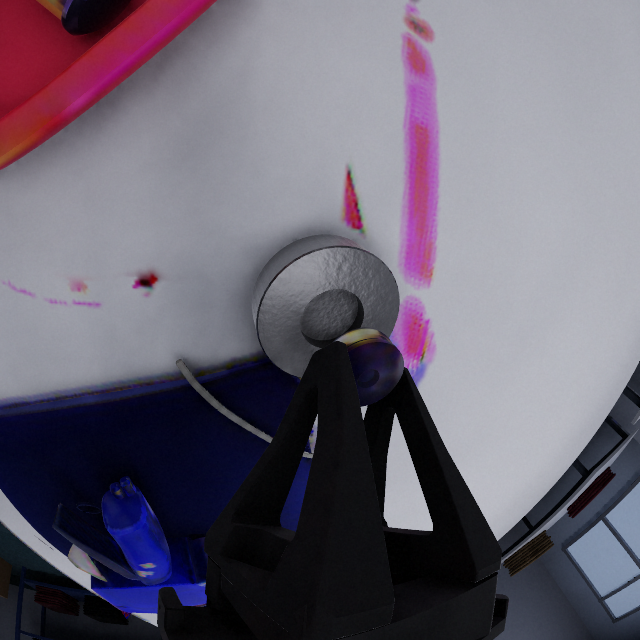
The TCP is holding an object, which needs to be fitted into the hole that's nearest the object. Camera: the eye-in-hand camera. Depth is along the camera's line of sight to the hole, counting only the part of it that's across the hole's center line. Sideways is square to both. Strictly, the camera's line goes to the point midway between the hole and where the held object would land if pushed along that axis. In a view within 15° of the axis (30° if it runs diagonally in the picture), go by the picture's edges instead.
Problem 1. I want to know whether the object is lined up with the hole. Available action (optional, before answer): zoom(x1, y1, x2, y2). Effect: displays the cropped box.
zoom(270, 240, 430, 400)
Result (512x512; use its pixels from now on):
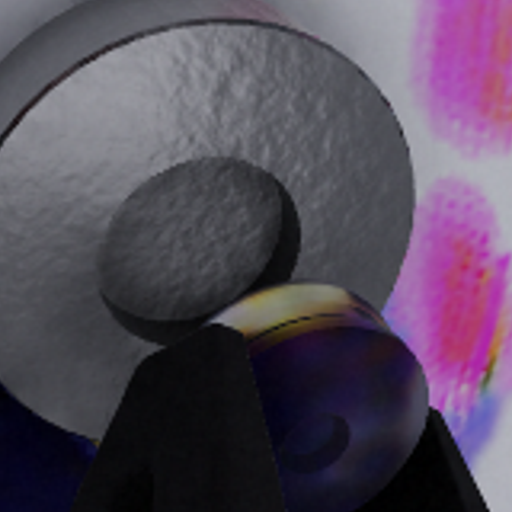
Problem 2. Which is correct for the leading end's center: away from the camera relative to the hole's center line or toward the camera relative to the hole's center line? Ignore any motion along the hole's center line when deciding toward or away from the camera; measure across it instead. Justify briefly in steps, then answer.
Leading end at (277, 382), hole at (201, 256)
Gap along the axis ≈ 25.5 mm
Pushed straight in, it lands at (205, 272)
Its miss has a component of 15.2 px away from the camera
Scale that way ≈ 6.19 px/mm
Offset = 15.2 / 6.19 = 2.5 mm
=> away
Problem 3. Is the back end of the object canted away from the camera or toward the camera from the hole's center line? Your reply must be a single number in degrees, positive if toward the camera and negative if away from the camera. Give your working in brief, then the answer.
If it were straight, the object would be seen about 43° from end-on
It's seen about 42° from end-on
Its back end leans 43 - 42 = 1° toward the camera, so its leading end points away from the camera
=> +1
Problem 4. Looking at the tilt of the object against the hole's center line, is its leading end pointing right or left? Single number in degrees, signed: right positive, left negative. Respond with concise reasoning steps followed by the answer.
Leading end at (277, 382)
10 mm back along its center line: (310, 436)
If it were straight, that would be at (312, 436)
The difference has a component of 1.7 px left
At about 9.49 px/mm, that's 1.7 / 9.49 = 0.2 mm
Its back end leans asin(0.2 / 10) = 1° that way, so its leading end points right
=> +1
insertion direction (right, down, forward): [-0.29, -0.47, 0.83]
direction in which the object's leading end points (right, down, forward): [-0.26, -0.47, 0.84]
